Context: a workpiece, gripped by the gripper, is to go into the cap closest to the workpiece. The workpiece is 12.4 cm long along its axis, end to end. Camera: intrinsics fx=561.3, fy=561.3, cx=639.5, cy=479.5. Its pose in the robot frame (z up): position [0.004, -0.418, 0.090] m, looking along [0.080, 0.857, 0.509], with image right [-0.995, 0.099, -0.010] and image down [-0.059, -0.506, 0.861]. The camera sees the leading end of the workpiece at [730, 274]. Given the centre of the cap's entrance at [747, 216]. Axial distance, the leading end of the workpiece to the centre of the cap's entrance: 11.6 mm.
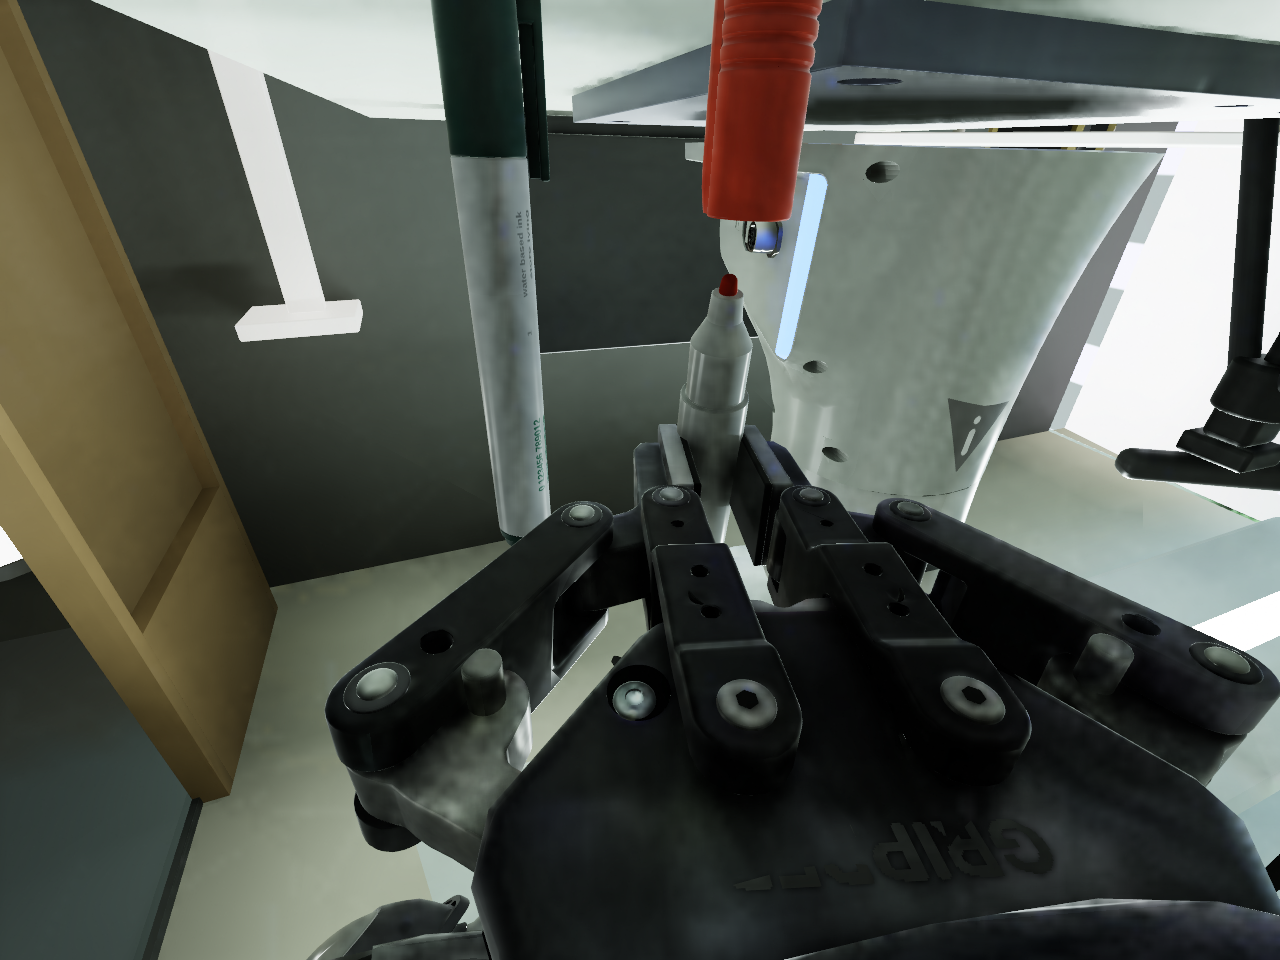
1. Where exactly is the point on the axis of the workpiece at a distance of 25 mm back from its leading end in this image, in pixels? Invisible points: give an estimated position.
[716, 376]
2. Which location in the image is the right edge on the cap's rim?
[785, 217]
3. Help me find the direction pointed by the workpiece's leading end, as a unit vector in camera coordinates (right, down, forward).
[0.02, -0.75, -0.66]
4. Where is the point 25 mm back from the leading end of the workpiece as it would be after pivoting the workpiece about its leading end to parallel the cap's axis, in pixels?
[720, 384]
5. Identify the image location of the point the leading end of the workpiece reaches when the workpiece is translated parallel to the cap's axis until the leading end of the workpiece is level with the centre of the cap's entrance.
[735, 215]
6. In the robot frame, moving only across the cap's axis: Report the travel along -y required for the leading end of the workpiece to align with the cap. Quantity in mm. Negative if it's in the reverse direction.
2
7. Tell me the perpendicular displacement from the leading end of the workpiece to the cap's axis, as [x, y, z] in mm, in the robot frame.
[-2.4, -1.6, 0.0]
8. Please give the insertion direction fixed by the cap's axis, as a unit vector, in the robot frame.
[0.00, 0.00, -1.00]
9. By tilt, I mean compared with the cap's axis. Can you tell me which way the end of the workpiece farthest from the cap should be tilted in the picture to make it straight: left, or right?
Right
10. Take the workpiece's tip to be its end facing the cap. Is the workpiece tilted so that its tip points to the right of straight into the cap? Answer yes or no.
yes
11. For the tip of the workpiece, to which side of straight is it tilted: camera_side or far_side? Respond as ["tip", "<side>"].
["tip", "camera_side"]
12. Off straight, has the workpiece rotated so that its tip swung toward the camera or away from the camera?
Toward the camera
